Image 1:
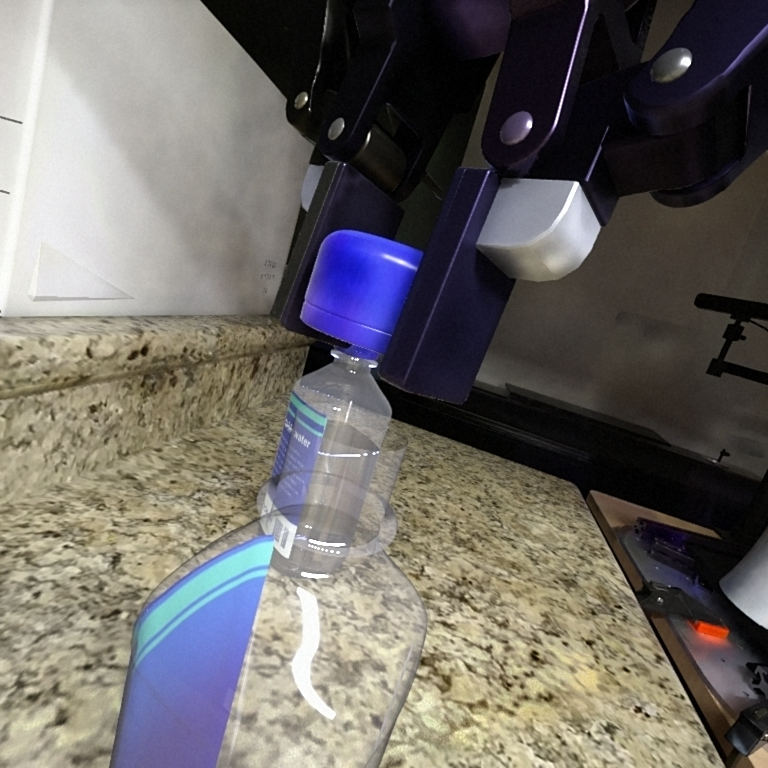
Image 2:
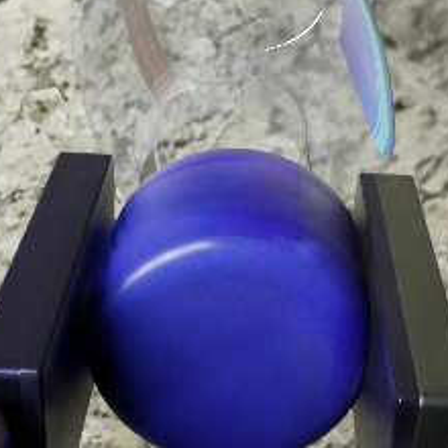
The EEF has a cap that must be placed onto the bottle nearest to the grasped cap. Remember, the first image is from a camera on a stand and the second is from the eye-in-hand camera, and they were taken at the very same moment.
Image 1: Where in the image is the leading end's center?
(370, 340)

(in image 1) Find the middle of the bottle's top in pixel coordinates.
(331, 499)

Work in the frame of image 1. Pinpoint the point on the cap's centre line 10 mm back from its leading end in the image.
(384, 295)

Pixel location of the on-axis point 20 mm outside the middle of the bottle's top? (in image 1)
(354, 419)

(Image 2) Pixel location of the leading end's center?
(235, 262)

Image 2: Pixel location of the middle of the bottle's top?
(230, 149)

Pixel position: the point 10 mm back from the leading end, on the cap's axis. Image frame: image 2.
(232, 310)

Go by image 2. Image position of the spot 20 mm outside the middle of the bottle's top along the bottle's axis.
(226, 201)

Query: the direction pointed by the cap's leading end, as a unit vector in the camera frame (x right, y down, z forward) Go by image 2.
[0.01, -0.33, 0.95]

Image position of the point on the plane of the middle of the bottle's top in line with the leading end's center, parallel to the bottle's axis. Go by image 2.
(242, 149)

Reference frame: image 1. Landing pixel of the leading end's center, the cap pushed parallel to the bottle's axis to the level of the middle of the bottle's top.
(325, 495)

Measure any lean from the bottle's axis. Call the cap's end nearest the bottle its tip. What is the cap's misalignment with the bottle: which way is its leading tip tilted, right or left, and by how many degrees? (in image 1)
Left, 2 degrees

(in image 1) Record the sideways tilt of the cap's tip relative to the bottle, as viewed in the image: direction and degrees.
Left, 2°

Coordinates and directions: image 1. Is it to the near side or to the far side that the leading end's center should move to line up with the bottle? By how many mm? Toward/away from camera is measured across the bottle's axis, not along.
1 mm to the near side

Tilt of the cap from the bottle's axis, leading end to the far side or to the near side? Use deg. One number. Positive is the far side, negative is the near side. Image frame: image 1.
-1
